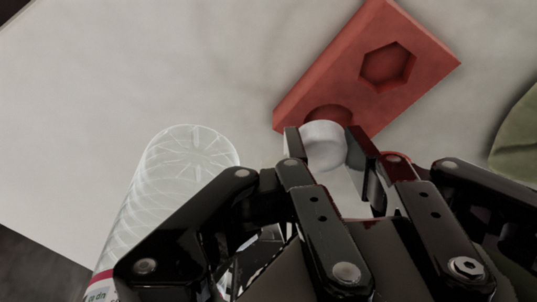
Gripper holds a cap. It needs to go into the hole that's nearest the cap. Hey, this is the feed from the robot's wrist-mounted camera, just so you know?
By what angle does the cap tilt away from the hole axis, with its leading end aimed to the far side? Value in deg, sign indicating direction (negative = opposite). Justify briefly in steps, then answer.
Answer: If it were straight, the cap would be seen about 42° from end-on
It's seen about 46° from end-on
Its tail end leans 46 - 42 = 4° to the far side, so its leading end points to the near side
=> -4
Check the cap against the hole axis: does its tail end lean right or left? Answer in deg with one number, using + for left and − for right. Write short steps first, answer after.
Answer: Leading end at (318, 139)
10 mm back along its center line: (321, 153)
If it were straight, that would be at (320, 152)
The difference has a component of 0.3 px right
At about 2.01 px/mm, that's 0.3 / 2.01 = 0.1 mm
Its tail end leans asin(0.1 / 10) = 1° that way, so its leading end points left
=> -1
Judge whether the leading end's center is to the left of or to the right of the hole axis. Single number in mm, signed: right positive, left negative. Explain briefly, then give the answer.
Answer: Leading end at (318, 139), hole at (328, 124)
Gap along the axis ≈ 15.3 mm
Pushed straight in, it lands at (316, 120)
Its miss has a component of 11.3 px left
Scale that way ≈ 1.81 px/mm
Offset = 11.3 / 1.81 = 6.2 mm
=> -6.2
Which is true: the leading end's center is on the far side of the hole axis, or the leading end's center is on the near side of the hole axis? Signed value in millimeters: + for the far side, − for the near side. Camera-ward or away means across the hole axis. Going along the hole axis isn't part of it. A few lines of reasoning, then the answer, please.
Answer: Leading end at (318, 139), hole at (328, 124)
Gap along the axis ≈ 15.3 mm
Pushed straight in, it lands at (316, 120)
Its miss has a component of 6.0 px to the near side
Scale that way ≈ 1.38 px/mm
Offset = 6.0 / 1.38 = 4.3 mm
=> -4.3
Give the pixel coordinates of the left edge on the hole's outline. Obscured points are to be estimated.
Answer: (303, 128)
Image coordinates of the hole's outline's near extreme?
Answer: (326, 104)
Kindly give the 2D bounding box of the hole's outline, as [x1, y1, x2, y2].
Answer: [302, 103, 355, 143]
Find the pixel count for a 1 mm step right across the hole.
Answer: 1.8
